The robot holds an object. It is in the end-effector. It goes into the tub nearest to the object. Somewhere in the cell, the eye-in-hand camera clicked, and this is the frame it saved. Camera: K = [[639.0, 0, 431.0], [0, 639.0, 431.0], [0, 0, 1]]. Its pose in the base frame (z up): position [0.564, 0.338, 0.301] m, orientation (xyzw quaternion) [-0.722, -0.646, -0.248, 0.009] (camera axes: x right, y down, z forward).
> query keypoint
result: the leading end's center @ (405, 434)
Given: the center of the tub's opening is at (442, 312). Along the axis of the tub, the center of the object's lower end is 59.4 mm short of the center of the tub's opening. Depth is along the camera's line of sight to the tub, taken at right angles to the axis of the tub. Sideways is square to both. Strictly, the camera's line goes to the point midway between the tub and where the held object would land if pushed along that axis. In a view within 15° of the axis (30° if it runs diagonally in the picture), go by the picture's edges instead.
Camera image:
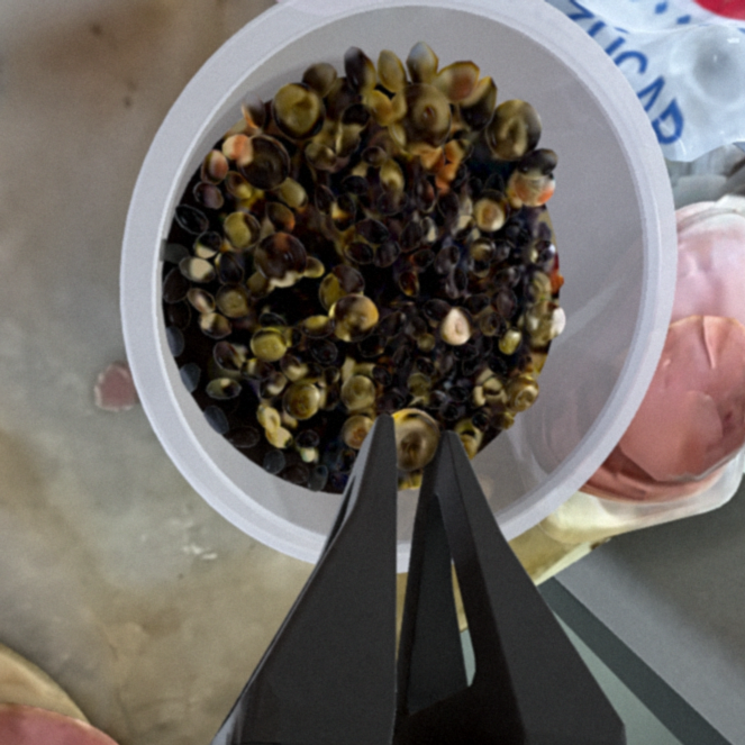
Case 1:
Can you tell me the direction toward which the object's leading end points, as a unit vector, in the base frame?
[-0.05, 0.02, -1.00]
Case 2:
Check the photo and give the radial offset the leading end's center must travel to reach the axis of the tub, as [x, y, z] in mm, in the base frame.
[-17.9, 35.5, 0.0]
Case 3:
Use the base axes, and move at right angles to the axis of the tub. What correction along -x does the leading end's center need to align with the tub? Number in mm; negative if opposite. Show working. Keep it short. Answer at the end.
Move down in the image ≈ -35.2 mm, along [0.81, -0.58, 0.00]
Move farther from the camera ≈ 18.4 mm, along [0.58, 0.81, 0.00]
x: -35.2 × 0.81 + 18.4 × 0.58 = -17.8 mm
Answer: 17.8
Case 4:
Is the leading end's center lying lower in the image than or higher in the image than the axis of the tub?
lower
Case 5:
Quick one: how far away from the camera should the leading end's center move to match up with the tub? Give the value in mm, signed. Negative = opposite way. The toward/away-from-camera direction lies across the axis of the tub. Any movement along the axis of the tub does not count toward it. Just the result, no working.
18.4
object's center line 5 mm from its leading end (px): (412, 442)
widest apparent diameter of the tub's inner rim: 556 px
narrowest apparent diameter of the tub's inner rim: 497 px
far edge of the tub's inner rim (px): (615, 425)
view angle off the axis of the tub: 24°
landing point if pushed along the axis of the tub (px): (344, 378)
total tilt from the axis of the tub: 3°
